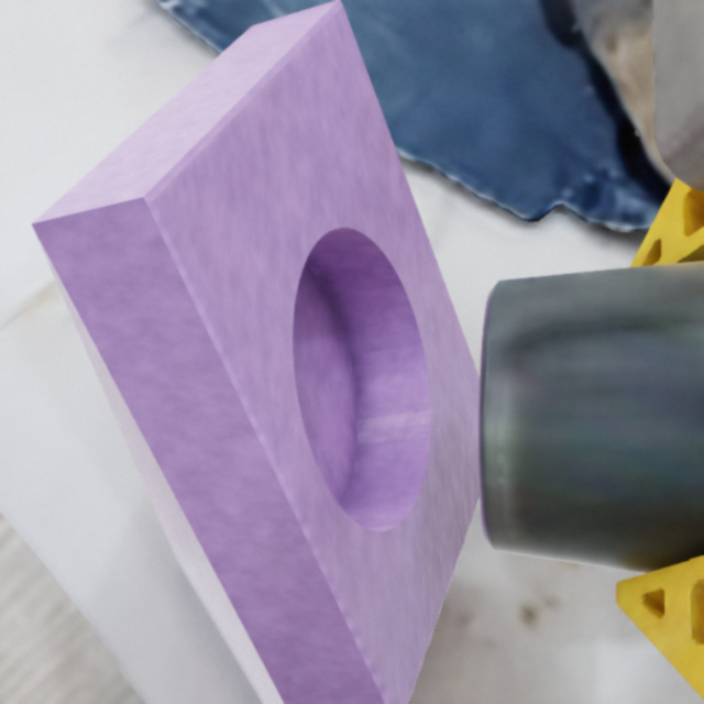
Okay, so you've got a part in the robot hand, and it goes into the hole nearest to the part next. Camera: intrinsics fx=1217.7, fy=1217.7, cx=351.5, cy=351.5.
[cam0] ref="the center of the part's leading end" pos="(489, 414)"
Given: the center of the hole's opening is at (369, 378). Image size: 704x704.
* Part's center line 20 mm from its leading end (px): (596, 417)

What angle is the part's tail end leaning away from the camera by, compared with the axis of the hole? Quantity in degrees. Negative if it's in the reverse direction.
15.1
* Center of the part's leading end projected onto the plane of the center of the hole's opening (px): (400, 426)
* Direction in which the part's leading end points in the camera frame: [-0.98, -0.01, 0.19]

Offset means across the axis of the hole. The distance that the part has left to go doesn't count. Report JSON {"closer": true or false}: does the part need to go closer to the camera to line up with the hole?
{"closer": true}

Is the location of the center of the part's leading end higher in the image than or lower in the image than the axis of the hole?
Lower

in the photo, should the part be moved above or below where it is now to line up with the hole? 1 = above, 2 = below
1
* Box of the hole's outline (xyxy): [292, 228, 430, 530]
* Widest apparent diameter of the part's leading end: 268 px
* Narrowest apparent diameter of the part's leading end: 22 px
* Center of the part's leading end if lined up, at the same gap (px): (461, 364)
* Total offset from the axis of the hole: 15.2 mm
